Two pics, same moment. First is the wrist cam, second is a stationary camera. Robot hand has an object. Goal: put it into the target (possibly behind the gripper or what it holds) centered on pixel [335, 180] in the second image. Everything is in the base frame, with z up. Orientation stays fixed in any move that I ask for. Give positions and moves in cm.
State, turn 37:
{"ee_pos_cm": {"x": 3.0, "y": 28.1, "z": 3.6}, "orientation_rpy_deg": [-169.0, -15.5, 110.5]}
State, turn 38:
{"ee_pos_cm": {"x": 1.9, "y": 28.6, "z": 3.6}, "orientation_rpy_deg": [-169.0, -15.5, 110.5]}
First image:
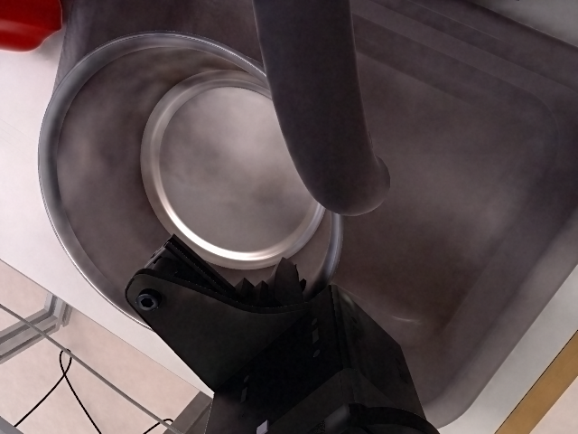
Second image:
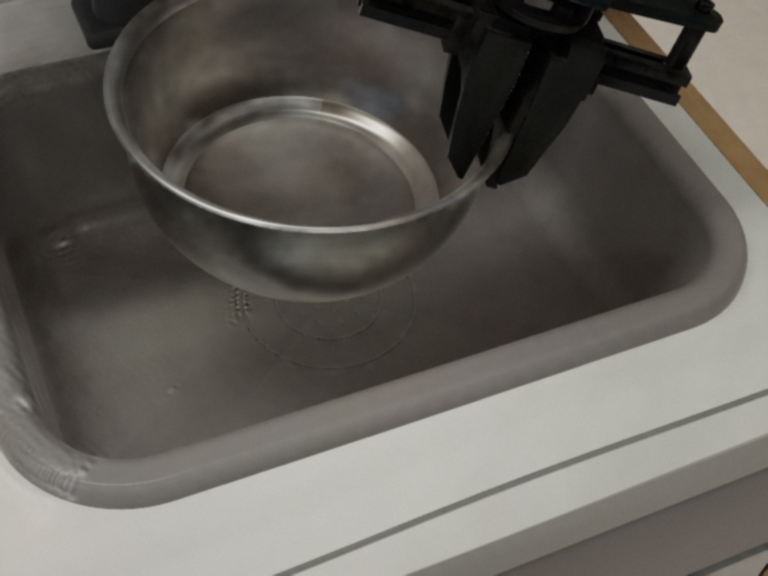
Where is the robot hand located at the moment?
{"x": 1.9, "y": 28.6, "z": 3.6}
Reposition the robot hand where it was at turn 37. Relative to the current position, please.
{"x": 1.1, "y": -0.5, "z": 0.0}
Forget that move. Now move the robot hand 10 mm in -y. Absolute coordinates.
{"x": 1.9, "y": 27.6, "z": 3.6}
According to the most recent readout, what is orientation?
[-169.0, -15.5, 110.5]
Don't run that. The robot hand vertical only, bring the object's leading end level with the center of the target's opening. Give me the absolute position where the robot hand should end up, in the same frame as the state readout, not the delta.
{"x": 1.9, "y": 28.6, "z": 3.3}
